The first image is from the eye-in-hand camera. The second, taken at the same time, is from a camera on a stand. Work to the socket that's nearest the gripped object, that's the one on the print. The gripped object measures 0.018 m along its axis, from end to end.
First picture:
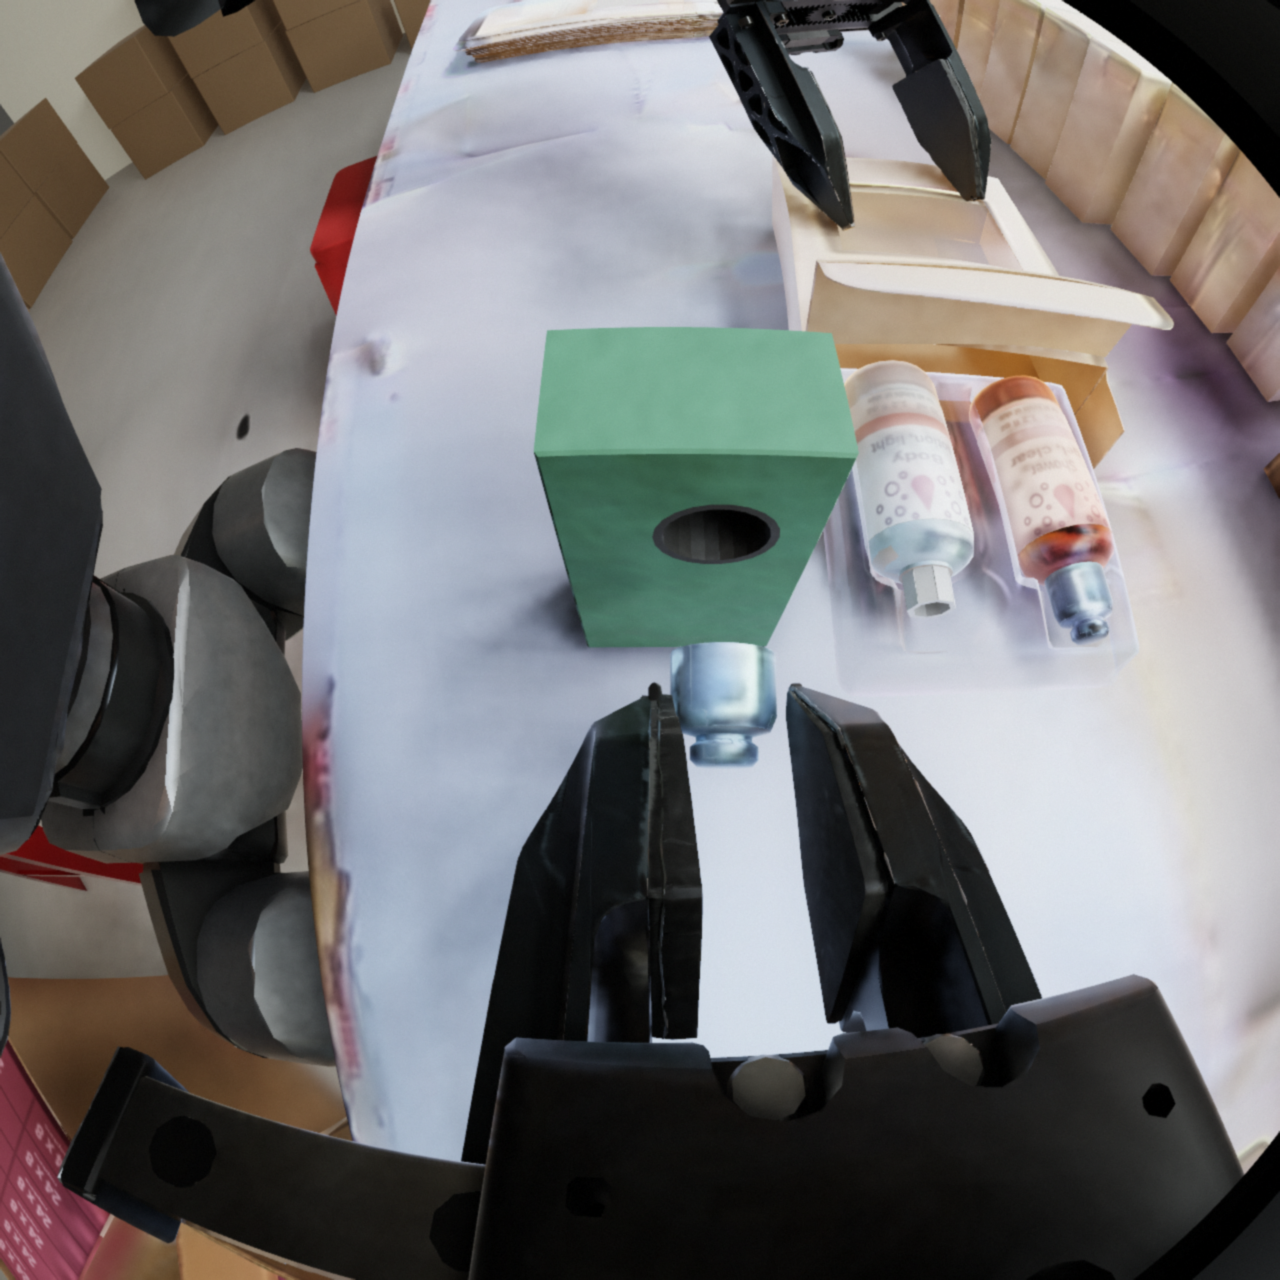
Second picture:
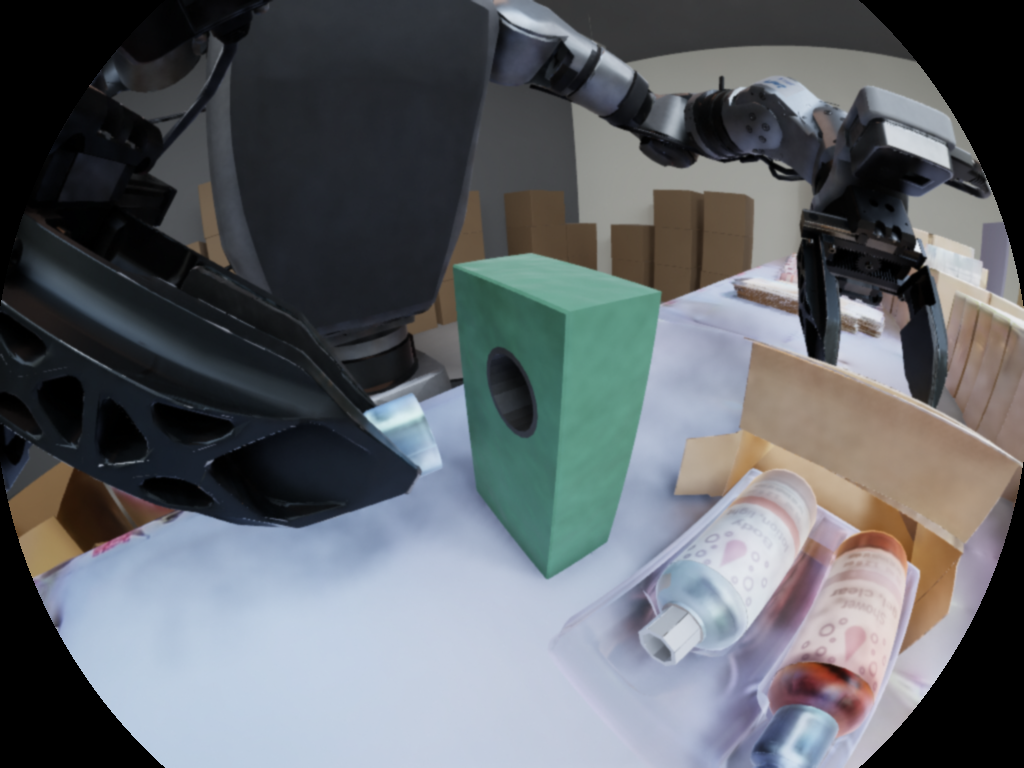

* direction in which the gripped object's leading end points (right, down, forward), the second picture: [0.85, -0.34, 0.39]
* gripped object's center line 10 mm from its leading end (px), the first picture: [723, 714]
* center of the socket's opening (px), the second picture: [509, 393]
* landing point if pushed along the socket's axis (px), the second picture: [510, 400]
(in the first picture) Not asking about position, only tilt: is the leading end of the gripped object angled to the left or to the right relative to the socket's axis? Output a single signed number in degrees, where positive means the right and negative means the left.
1
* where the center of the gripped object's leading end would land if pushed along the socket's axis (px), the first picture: [717, 541]
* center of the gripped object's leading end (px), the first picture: [722, 654]
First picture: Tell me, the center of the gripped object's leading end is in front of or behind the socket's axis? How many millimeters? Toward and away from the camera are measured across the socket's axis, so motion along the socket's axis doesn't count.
2 mm behind
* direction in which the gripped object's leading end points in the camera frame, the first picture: [0.01, -0.96, 0.27]
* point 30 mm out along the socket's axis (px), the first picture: [724, 706]
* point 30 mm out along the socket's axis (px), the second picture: [383, 437]
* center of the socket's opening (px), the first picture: [716, 536]
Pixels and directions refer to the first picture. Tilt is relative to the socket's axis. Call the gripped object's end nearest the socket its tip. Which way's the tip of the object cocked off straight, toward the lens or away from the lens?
Toward
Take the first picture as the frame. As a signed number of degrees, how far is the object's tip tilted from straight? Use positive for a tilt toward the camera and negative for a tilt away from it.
+4°
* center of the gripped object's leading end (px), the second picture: [426, 430]
